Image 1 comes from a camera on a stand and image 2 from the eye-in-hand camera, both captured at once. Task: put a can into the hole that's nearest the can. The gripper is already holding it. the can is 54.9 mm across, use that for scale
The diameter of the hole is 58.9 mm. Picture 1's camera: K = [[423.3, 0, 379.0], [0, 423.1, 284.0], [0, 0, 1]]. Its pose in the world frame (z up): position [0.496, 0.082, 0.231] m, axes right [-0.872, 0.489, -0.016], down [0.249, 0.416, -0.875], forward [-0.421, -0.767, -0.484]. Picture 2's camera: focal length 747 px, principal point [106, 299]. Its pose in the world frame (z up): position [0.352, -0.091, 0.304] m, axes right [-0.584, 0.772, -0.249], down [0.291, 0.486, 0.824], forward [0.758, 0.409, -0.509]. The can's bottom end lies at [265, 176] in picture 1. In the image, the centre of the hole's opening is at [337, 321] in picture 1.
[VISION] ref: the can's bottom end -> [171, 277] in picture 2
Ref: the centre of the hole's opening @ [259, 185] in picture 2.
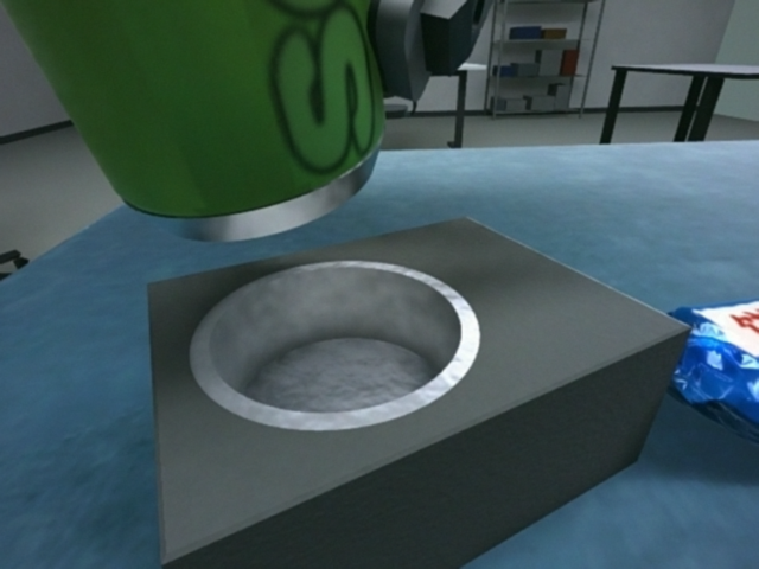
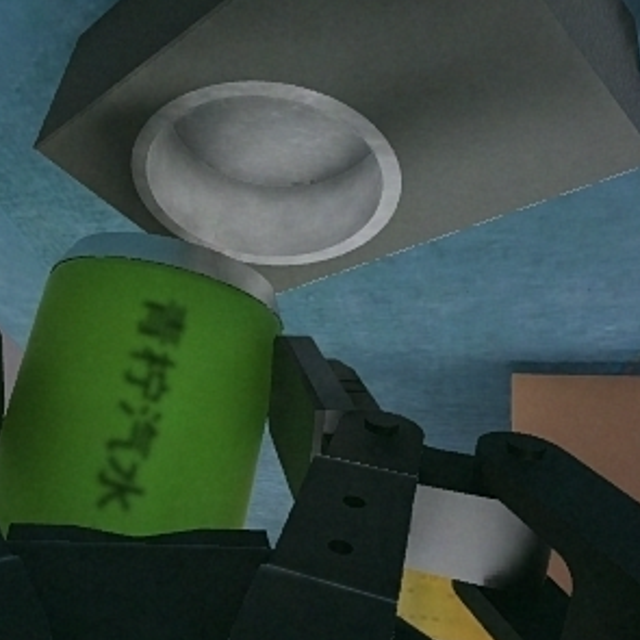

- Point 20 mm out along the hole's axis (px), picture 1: [331, 245]
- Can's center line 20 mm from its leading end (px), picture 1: [232, 78]
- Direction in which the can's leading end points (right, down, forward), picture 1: [0.13, 0.74, 0.66]
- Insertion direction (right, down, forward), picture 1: [0.02, 0.87, 0.48]
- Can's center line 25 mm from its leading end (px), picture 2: [145, 380]
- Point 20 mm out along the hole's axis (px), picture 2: [247, 248]
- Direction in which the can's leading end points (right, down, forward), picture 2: [0.26, -0.92, 0.28]
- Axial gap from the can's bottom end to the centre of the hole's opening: 33.5 mm
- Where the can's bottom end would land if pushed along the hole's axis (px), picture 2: [198, 171]
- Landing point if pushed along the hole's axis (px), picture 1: [284, 306]
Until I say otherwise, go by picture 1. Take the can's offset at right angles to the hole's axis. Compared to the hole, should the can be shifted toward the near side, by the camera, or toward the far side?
Toward the near side, 9.9 mm.
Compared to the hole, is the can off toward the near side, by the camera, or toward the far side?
Toward the far side, 9.9 mm.
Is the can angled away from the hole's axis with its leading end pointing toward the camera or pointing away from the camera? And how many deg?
11° away
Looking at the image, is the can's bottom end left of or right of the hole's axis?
Left
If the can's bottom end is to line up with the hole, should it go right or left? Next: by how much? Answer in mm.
12.5 mm right
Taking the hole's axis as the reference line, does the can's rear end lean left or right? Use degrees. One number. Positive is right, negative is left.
-9
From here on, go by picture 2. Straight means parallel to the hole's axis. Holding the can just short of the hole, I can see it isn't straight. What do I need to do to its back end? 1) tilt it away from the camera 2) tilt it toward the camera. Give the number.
2
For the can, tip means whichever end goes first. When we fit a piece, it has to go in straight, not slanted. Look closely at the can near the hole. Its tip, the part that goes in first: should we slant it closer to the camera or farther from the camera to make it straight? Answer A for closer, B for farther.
B
